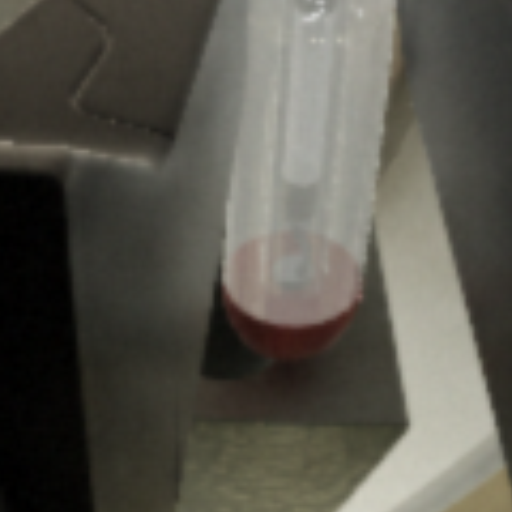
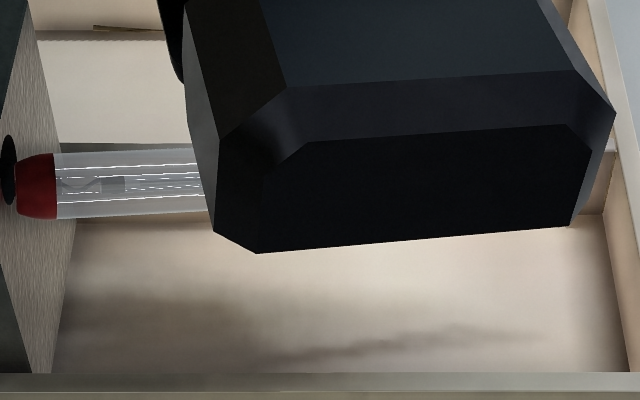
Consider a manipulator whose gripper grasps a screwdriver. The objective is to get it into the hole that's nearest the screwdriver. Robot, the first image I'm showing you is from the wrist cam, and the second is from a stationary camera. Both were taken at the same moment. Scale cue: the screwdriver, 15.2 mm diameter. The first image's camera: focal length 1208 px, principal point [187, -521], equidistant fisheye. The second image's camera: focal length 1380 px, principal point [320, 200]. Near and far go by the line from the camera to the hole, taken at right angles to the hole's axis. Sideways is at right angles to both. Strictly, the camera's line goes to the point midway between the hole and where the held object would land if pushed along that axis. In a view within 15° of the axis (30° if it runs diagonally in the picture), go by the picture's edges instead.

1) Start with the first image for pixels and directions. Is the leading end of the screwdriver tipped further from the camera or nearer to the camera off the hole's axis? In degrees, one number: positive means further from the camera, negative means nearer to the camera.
-3.0
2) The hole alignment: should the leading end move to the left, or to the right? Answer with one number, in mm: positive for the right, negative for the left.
-7.4
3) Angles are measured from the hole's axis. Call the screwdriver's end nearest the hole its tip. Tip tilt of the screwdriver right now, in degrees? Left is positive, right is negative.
-14.9°
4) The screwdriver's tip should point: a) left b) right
a
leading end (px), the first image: [288, 325]
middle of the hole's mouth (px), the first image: [216, 321]
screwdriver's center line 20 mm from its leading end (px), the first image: [299, 206]
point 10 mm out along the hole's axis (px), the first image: [239, 276]
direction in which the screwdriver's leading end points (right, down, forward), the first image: [-0.01, 0.99, 0.17]
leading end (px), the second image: [15, 188]
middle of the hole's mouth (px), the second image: [8, 169]
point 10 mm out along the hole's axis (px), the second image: [52, 169]
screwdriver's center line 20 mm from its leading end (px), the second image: [105, 183]
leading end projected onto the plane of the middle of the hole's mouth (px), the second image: [2, 188]
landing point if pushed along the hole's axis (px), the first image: [280, 337]
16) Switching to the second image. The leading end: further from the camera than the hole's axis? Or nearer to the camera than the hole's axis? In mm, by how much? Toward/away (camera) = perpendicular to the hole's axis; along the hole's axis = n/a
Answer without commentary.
nearer, 6.4 mm
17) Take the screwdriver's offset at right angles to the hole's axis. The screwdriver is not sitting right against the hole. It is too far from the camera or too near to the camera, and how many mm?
Too near to the camera, by 6.4 mm.
